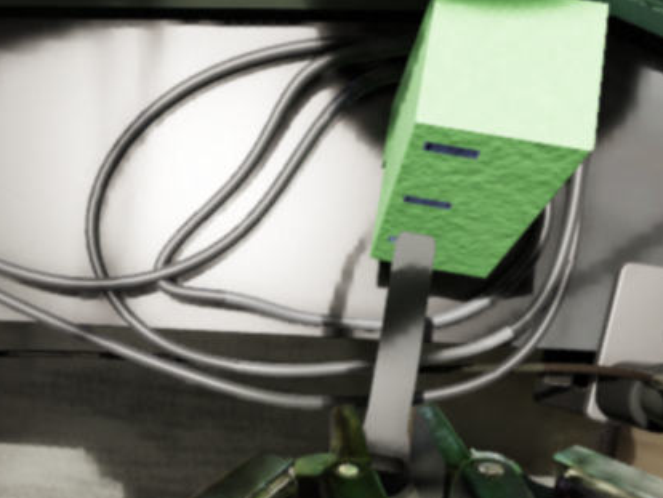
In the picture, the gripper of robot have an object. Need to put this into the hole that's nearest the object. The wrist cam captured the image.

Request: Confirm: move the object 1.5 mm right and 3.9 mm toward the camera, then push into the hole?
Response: Not yet. That move goes the wrong way. Swing the object's back end 3° toward the camera, pivoting on its leading end. Twist it 2° counterclockwise, as seen from its back end. Move the object 1.5 mm right and 3.9 mm away from the camera. Then slide it straight in.

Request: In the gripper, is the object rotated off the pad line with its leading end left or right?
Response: Right
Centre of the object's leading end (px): (417, 234)
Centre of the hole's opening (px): (427, 202)
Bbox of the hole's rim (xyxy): [404, 195, 450, 208]
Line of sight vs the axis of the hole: 58°
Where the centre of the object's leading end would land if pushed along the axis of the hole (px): (423, 195)
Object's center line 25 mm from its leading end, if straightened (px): (405, 309)
